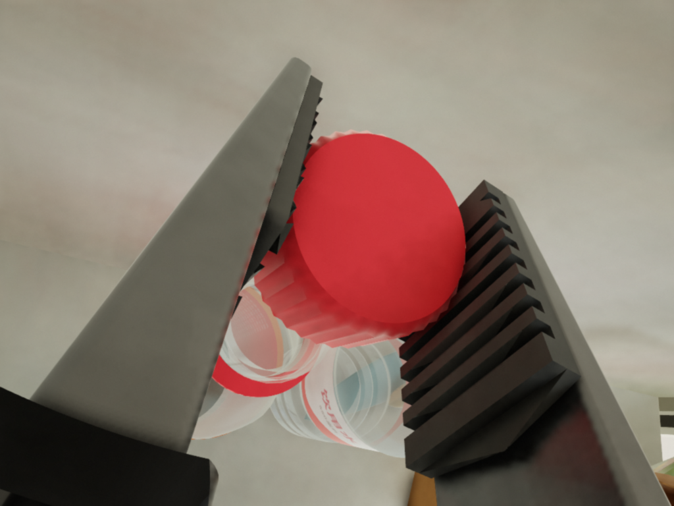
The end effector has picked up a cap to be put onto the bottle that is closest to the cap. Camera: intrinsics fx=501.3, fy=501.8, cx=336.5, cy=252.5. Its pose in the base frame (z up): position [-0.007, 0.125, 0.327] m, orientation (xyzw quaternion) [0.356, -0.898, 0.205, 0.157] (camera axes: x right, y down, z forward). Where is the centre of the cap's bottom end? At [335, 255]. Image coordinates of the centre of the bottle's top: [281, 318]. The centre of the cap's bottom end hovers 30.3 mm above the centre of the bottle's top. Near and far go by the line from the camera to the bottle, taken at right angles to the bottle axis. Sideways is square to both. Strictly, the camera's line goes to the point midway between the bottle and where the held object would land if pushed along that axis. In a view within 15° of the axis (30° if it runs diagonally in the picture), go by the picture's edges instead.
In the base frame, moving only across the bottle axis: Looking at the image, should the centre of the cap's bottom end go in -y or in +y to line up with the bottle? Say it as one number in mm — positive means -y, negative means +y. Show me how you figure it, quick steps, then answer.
Move down in the image ≈ 6.0 mm, along [-0.94, 0.35, 0.00]
Move away from the camera ≈ -1.6 mm, along [-0.35, -0.94, 0.00]
y: 6.0 × 0.35 + -1.6 × -0.94 = 3.6 mm
Final answer: -3.6
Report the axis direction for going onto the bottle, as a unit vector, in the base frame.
[0.00, 0.00, -1.00]
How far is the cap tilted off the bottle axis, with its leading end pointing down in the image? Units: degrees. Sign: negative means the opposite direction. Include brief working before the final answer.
Leading end at [335, 255]
10 mm back along its center line: [363, 237]
If it were straight, that would be at [363, 238]
The difference has a component of 0.7 px up in the image
At about 6.81 px/mm, that's 0.7 / 6.81 = 0.1 mm
Its tail end leans asin(0.1 / 10) = 1° that way, so its leading end points down in the image
Final answer: 1
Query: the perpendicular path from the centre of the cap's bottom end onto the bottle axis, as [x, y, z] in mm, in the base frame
[-5.1, 3.6, 0.0]
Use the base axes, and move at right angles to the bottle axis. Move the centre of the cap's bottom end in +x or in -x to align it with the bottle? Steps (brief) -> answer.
Move down in the image ≈ 6.0 mm, along [-0.94, 0.35, 0.00]
Move away from the camera ≈ -1.6 mm, along [-0.35, -0.94, 0.00]
x: 6.0 × -0.94 + -1.6 × -0.35 = -5.1 mm
Final answer: -x
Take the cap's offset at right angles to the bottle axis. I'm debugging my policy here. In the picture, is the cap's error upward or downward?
Upward
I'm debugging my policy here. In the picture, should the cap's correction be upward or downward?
Downward
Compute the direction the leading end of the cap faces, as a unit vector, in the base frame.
[-0.01, 0.01, -1.00]
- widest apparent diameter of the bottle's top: 118 px
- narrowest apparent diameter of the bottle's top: 111 px
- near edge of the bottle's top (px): [229, 346]
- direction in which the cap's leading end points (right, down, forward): [-0.43, 0.27, 0.86]
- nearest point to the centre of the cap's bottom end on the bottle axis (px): [344, 292]
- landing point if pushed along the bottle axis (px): [275, 290]
